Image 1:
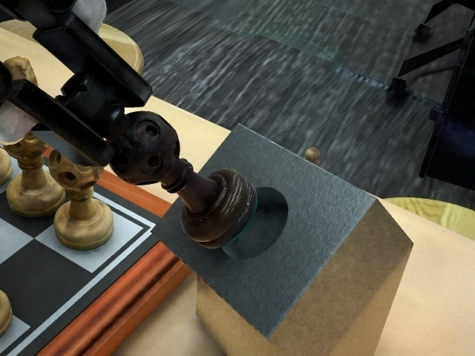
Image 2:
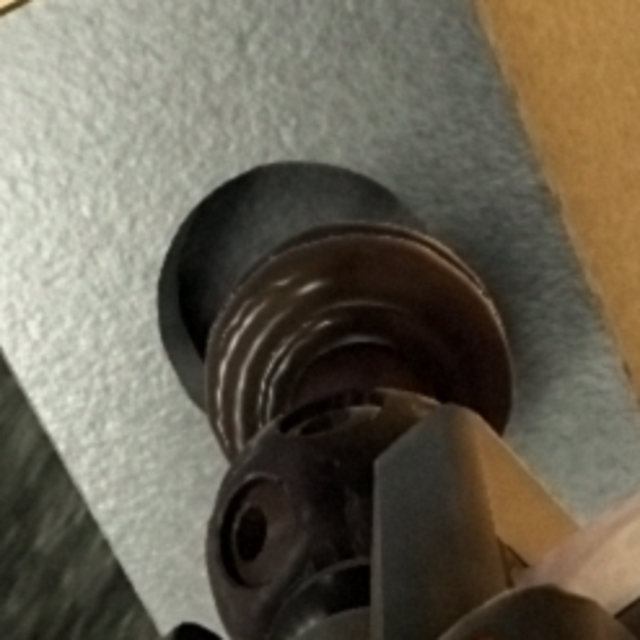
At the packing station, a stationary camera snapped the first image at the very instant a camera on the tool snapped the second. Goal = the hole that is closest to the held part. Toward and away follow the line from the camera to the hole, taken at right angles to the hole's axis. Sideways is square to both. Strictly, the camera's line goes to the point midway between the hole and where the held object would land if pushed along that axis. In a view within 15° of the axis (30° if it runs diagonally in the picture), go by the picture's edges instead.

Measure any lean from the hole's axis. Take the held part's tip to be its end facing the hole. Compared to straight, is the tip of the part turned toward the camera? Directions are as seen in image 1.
Yes

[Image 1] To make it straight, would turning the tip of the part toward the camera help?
No

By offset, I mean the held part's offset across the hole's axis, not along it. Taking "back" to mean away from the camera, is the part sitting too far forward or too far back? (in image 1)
too far back

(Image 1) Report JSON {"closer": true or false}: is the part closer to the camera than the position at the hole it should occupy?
{"closer": false}

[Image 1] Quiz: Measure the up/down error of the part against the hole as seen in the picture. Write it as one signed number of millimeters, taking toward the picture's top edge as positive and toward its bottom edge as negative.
-4 mm
